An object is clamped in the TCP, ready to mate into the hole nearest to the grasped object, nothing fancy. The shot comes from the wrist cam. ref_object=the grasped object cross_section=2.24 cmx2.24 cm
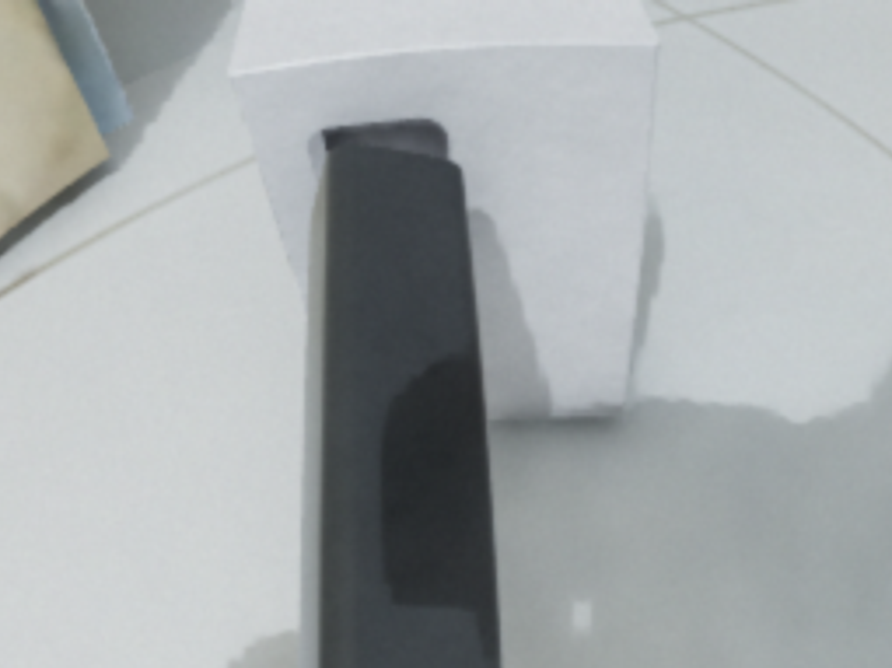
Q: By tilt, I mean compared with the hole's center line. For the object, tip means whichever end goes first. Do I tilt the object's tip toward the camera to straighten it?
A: No.
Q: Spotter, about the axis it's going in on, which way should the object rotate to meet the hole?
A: Counterclockwise
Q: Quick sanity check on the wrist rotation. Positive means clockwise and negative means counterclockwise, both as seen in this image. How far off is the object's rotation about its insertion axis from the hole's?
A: 21.3°
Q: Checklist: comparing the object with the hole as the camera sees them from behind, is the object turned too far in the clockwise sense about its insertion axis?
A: Yes
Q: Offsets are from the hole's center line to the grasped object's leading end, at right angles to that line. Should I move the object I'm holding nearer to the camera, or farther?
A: I should move it farther.
